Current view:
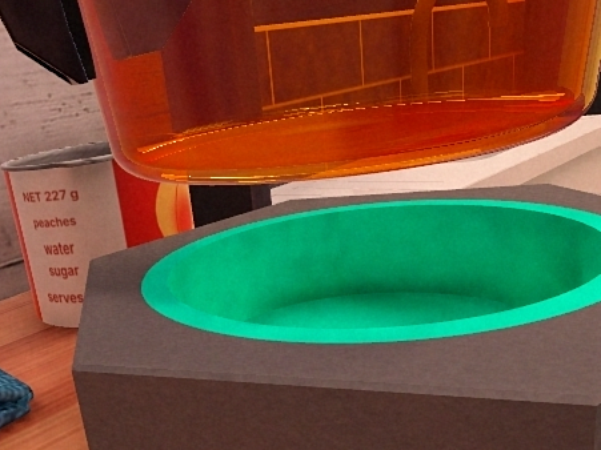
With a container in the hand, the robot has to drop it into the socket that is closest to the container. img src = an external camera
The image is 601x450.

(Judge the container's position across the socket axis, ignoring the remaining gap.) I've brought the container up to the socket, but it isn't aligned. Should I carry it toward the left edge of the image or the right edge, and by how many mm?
The right edge, 5.4 mm
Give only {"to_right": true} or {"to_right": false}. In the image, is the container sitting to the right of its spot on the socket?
{"to_right": false}
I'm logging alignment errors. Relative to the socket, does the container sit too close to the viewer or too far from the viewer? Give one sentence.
It sits too close to the viewer.
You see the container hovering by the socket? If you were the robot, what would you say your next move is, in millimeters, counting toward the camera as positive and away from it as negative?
-10.9 mm
